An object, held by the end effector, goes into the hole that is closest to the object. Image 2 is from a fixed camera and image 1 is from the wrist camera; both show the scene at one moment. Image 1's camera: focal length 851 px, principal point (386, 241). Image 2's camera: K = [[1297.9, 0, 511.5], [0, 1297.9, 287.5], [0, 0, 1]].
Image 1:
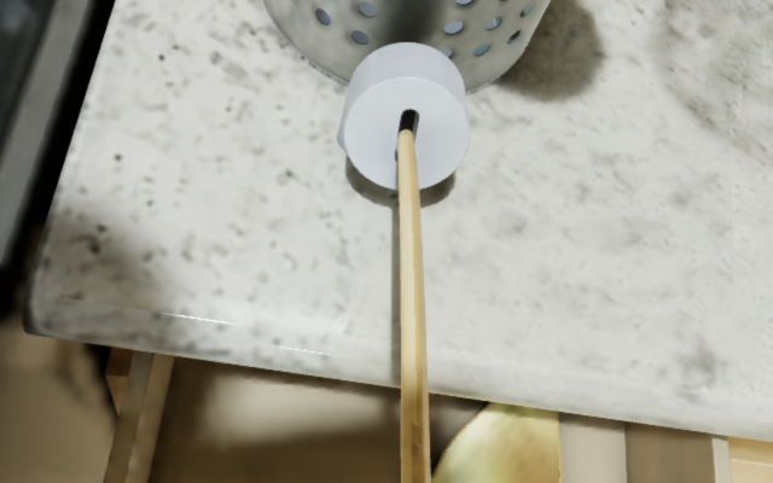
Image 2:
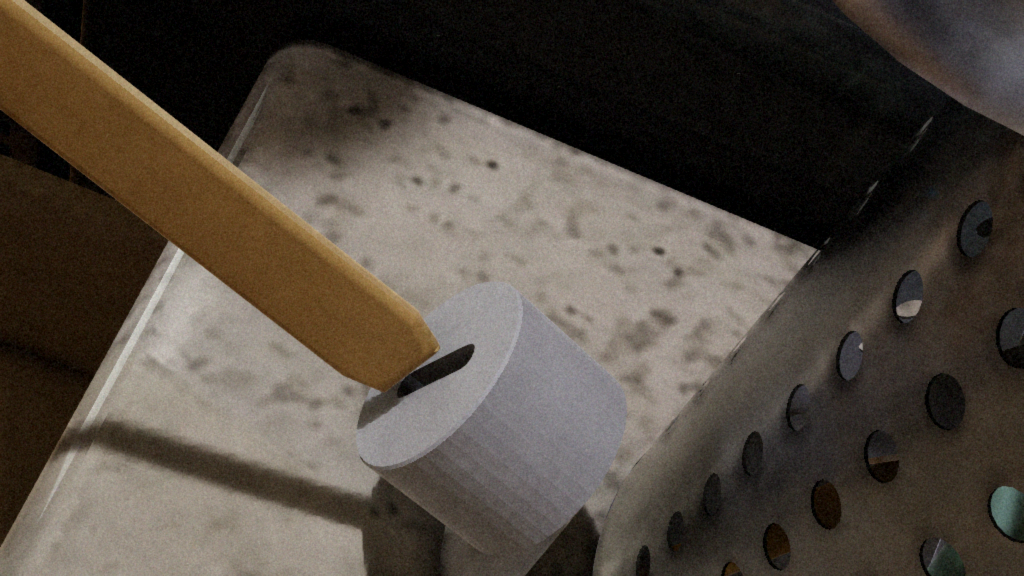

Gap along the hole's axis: 2.9 mm
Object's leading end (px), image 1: (408, 148)
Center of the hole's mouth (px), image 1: (406, 137)
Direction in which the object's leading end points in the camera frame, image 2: [0.68, 0.61, 0.42]
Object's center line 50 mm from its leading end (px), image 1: (407, 238)
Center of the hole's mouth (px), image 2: (435, 370)
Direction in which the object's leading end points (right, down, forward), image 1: [0.02, -0.58, 0.82]
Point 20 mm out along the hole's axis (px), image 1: (406, 168)
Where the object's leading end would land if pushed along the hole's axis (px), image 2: (424, 379)
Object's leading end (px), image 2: (412, 369)
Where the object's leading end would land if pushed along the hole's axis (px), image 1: (408, 144)

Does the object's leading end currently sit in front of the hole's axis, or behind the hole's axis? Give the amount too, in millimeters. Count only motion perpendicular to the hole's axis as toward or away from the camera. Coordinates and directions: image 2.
Behind, 1.2 mm

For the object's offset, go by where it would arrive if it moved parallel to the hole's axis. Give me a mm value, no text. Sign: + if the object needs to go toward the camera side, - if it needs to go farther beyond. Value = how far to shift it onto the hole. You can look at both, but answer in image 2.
1.2
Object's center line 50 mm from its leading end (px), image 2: (191, 188)

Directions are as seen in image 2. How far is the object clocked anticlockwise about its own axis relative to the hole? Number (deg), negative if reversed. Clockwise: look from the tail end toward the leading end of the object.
16

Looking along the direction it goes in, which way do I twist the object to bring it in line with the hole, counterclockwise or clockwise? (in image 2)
Twist it 16° clockwise.
